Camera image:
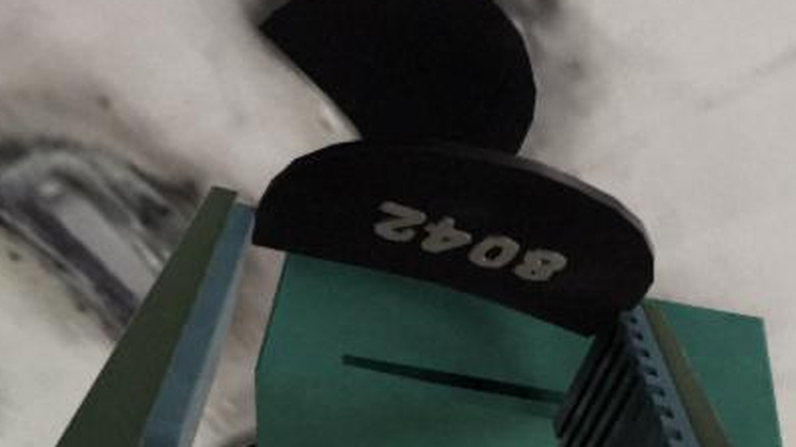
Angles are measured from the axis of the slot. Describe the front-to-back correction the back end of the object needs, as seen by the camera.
Leaning away from the camera

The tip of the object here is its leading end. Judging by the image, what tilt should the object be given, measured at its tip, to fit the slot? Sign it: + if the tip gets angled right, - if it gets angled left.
14°

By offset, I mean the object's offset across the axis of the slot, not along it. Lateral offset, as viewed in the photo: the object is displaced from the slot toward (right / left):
Left

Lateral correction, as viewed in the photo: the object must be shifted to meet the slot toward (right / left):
Right

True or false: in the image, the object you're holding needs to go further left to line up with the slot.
False
